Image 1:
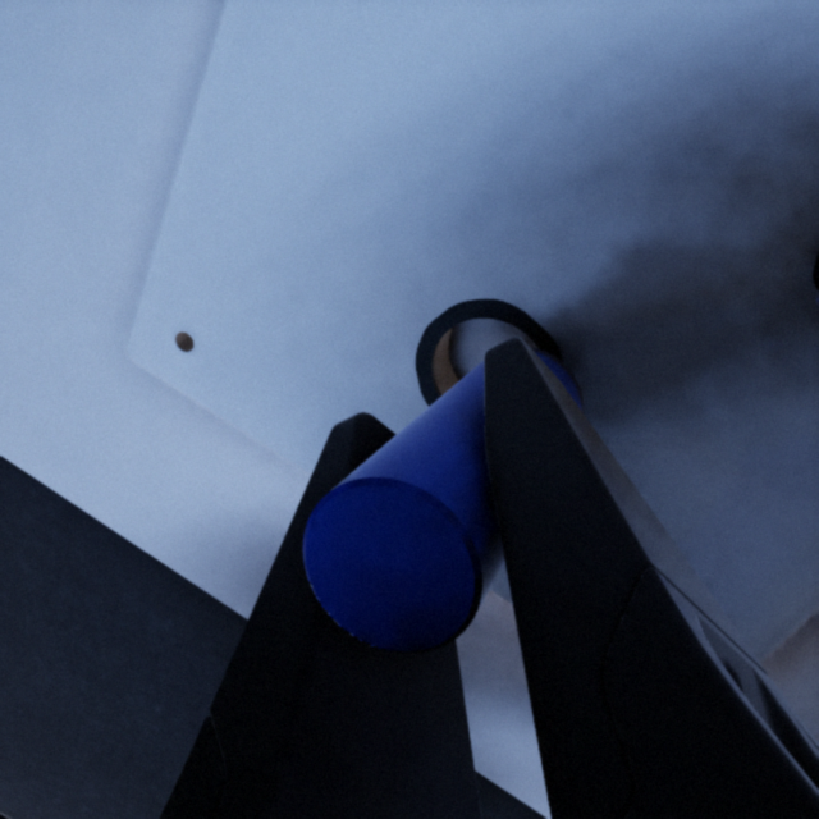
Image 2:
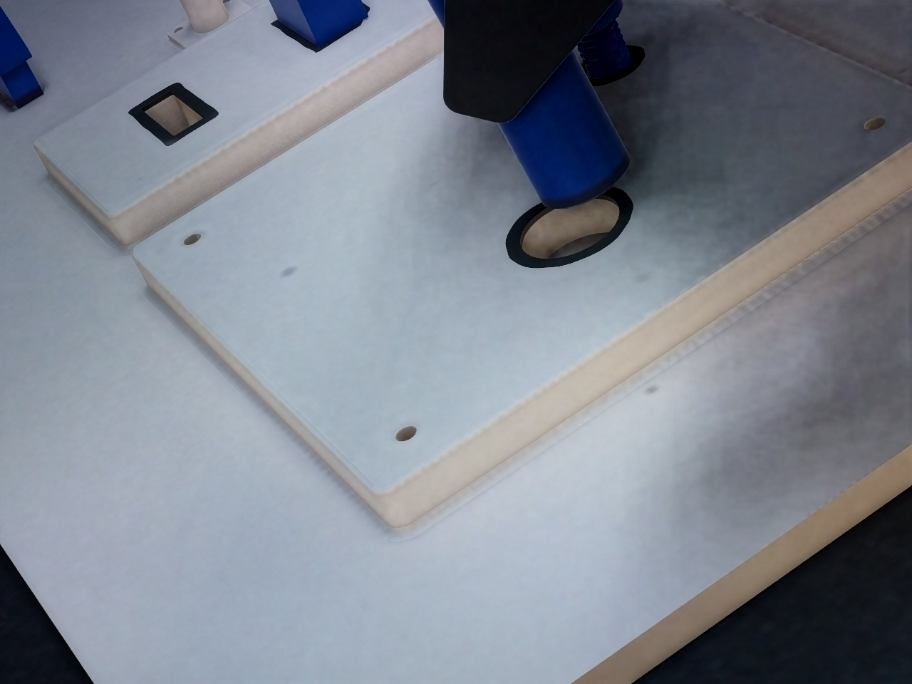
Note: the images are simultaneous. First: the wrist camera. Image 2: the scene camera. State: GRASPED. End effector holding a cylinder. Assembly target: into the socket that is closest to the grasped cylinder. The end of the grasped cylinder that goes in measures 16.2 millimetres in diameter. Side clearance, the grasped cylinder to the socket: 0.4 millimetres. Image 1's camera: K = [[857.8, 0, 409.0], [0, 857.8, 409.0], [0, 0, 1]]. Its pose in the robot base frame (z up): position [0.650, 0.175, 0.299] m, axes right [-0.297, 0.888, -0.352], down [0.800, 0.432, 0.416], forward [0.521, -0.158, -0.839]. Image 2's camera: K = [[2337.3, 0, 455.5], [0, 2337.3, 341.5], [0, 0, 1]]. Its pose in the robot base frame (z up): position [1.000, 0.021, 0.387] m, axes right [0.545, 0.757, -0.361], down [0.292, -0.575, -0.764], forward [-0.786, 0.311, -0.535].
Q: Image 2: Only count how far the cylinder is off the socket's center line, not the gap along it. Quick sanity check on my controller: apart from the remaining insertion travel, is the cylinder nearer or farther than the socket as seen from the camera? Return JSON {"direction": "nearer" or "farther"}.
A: {"direction": "farther"}

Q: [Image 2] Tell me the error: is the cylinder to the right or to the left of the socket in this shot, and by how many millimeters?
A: To the right, 5 millimeters

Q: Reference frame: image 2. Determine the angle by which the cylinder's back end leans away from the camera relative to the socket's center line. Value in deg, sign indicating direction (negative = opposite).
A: +6

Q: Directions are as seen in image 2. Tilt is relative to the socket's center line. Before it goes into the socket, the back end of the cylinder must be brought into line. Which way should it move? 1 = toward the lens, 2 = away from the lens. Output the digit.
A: 1

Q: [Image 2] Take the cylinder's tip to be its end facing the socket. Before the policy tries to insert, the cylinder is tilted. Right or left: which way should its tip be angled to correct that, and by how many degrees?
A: Left, 6 degrees

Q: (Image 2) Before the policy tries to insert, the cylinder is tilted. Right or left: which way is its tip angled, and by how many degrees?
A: Right, 6 degrees
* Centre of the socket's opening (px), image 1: x=488, y=375
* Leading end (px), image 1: x=524, y=404
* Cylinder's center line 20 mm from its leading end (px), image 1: x=483, y=452
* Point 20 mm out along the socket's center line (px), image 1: x=443, y=438
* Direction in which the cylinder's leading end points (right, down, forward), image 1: [0.35, -0.28, 0.89]
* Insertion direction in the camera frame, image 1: [0.35, -0.42, 0.84]
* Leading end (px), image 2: x=586, y=180
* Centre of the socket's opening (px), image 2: x=569, y=226
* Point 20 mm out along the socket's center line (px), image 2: x=527, y=126
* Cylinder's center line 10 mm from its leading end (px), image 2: x=559, y=131
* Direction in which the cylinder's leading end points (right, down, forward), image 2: [0.47, 0.77, 0.44]
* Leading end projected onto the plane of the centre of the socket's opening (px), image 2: x=595, y=202
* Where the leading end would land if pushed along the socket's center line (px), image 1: x=532, y=390
